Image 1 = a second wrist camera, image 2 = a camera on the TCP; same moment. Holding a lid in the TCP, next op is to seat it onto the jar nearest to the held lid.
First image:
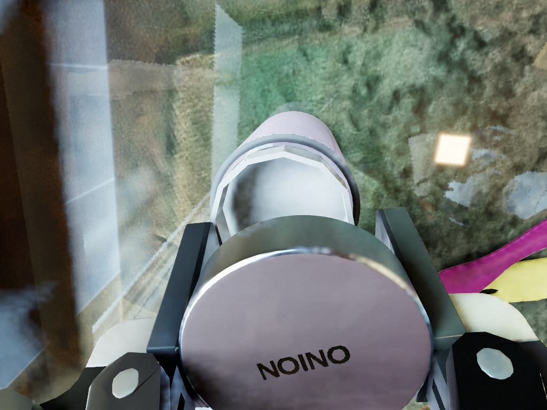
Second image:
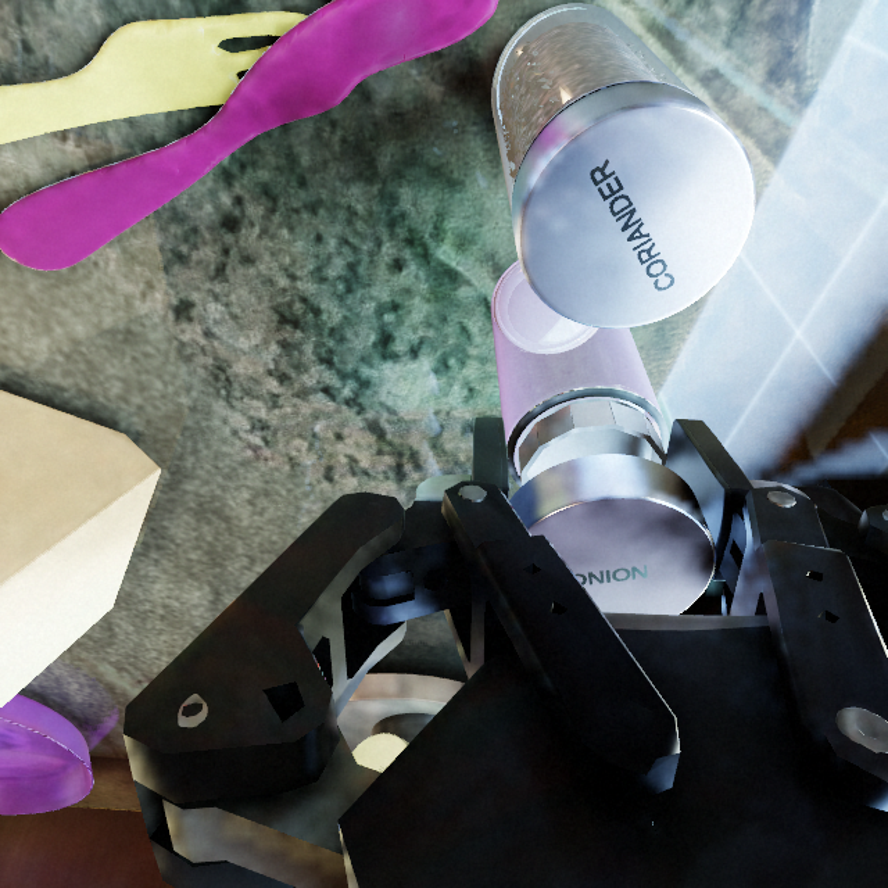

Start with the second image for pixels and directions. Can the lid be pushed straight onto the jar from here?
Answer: No. Tilt the lid's rear end 4.9° away from the camera, pivoting on its leading end. Move the lid 2 mm right and 11 mm away from the camera. Then slide it straight on.

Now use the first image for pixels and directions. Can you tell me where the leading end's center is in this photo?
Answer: (302, 311)

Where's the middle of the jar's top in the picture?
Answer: (281, 223)

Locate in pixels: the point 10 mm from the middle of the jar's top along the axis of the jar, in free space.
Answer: (278, 239)

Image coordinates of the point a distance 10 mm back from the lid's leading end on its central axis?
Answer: (303, 349)

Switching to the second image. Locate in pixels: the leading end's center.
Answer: (597, 530)

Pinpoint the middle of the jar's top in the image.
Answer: (593, 479)

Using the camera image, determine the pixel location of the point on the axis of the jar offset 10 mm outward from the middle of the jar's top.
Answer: (599, 508)

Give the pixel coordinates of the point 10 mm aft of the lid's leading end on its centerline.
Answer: (605, 565)

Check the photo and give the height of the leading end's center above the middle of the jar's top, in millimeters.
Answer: 25 mm

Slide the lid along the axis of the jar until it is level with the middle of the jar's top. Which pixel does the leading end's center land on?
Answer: (579, 452)

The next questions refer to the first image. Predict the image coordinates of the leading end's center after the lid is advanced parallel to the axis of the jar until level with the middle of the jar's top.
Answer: (302, 255)
